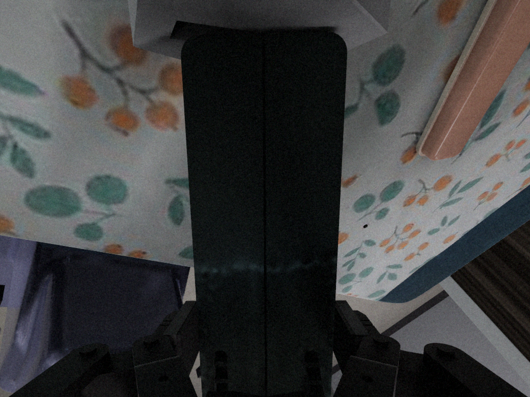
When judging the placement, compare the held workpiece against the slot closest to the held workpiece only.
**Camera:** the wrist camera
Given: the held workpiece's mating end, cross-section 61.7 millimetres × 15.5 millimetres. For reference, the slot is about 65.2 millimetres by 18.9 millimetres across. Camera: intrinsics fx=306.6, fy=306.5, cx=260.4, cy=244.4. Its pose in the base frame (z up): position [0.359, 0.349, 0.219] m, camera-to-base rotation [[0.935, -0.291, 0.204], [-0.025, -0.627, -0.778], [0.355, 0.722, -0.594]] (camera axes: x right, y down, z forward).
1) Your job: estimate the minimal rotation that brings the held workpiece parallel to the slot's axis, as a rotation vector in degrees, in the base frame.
[4, 0, 1]

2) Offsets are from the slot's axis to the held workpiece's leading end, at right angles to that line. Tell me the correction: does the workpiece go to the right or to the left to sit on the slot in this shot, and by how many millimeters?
To the left, 4 millimeters

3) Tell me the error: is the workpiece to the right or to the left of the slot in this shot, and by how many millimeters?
To the right, 4 millimeters

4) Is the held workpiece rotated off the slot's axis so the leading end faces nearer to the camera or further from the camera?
Further

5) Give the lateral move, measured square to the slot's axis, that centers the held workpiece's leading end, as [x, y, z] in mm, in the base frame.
[-1.5, -3.9, -6.9]

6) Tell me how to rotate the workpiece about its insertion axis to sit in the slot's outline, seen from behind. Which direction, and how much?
Clockwise, 25 degrees

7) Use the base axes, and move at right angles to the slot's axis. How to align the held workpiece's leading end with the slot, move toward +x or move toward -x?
-x

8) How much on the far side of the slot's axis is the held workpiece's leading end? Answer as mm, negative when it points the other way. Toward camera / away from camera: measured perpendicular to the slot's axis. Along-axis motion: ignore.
-7

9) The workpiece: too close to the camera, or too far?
Too close

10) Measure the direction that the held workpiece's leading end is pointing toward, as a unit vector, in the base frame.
[0.23, 0.79, -0.57]
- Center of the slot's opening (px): (254, 41)
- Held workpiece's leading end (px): (263, 42)
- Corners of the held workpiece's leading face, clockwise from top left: (187, 35), (340, 31), (331, 48), (196, 51)
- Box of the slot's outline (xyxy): [169, 20, 334, 55]
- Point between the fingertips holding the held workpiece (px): (265, 320)
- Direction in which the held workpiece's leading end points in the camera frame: [-0.01, -0.97, -0.23]
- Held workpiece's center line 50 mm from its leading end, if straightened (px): (264, 173)
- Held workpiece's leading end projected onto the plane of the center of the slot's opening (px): (263, 34)
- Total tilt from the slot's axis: 4°
